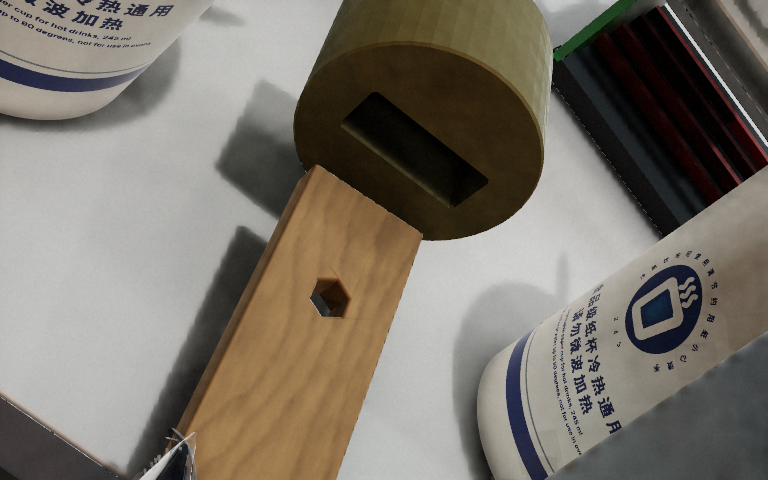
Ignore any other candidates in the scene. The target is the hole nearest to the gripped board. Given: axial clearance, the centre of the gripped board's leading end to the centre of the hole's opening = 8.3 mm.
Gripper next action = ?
Swing the gripped board's tail end 5 degrees to the right and 8 degrees nearer to the camera, pivoting on its leading end. Twist it 4 degrees clockwise, as seen from its tail end. Move the gripped board 7 mm to the right and 10 mm nearer to the camera. Then push it straight in.
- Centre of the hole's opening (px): (415, 153)
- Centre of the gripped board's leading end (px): (362, 206)
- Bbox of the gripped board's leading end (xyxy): [298, 161, 425, 248]
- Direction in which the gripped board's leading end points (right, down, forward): [0.30, -0.77, 0.57]
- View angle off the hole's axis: 41 degrees
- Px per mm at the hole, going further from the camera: 3.9
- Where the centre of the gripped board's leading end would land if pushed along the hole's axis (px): (370, 179)
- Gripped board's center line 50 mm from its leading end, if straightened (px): (294, 423)
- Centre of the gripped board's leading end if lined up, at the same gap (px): (407, 180)
